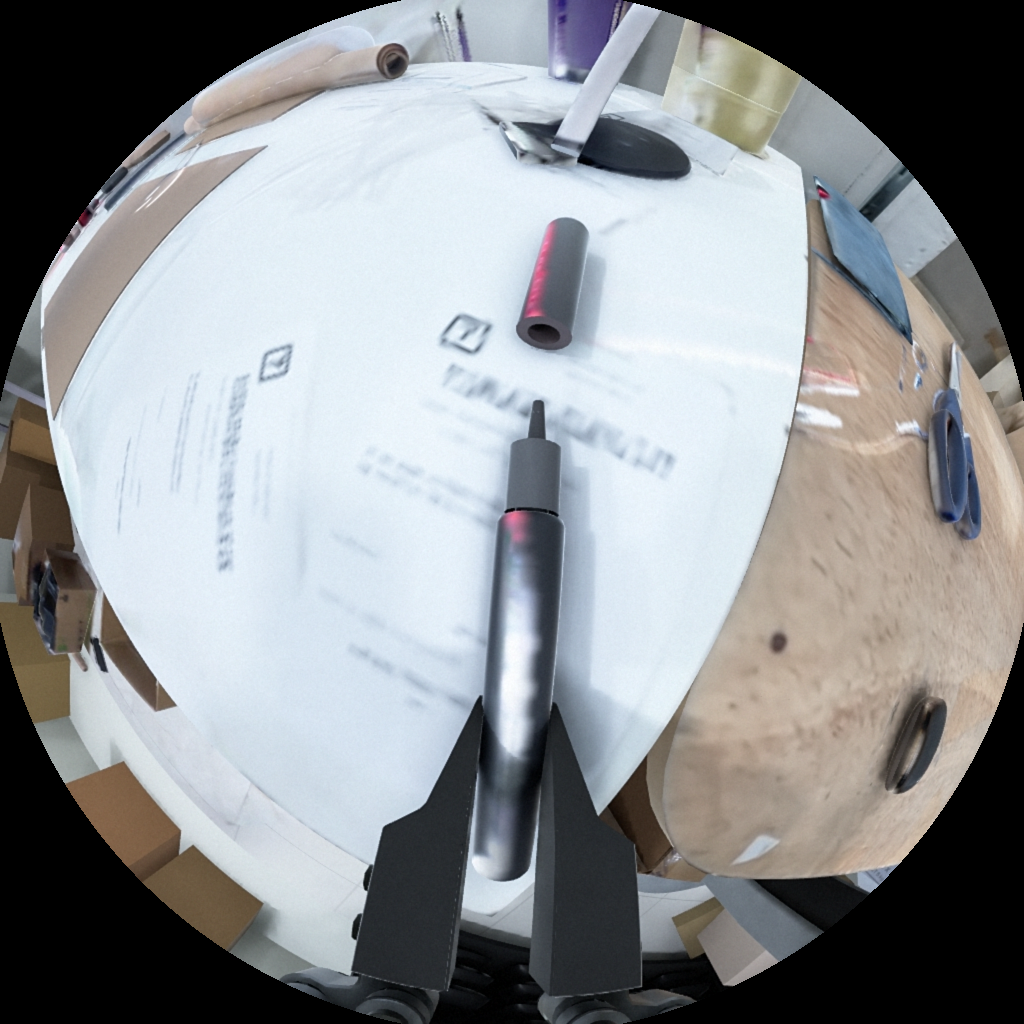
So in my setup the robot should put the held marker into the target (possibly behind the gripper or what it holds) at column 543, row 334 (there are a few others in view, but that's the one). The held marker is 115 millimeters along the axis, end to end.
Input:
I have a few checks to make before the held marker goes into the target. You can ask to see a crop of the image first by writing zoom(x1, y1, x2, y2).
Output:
zoom(420, 290, 670, 540)
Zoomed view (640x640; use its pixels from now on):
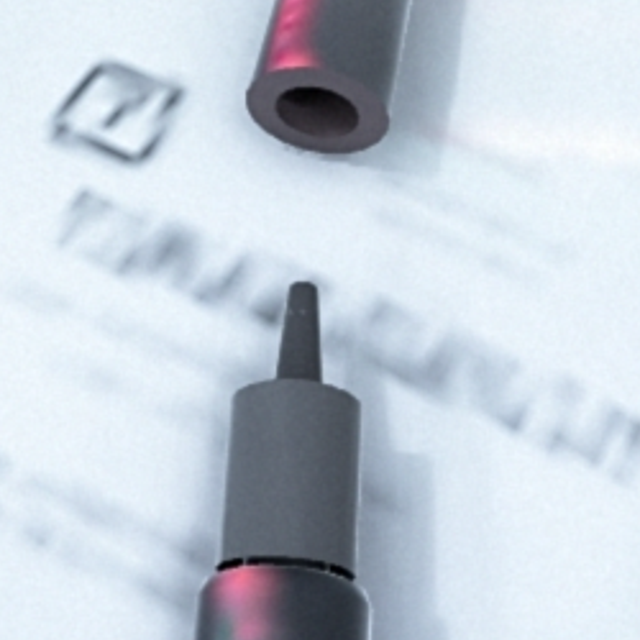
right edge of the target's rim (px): (359, 122)
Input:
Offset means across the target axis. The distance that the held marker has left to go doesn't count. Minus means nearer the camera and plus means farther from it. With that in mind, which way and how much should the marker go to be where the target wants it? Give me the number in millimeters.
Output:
+2.6 mm
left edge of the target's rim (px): (274, 103)
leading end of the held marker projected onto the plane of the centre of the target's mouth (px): (343, 103)
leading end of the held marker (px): (303, 286)
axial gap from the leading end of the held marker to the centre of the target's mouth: 22.1 mm
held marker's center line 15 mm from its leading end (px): (294, 434)
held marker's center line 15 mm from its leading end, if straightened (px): (270, 436)
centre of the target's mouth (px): (317, 112)
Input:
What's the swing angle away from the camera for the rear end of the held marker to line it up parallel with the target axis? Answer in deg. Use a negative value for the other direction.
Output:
6
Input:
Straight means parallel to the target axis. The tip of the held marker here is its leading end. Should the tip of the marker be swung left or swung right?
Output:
It should be swung right.
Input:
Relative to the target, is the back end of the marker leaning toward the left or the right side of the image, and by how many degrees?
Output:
Toward the right side, 8 degrees
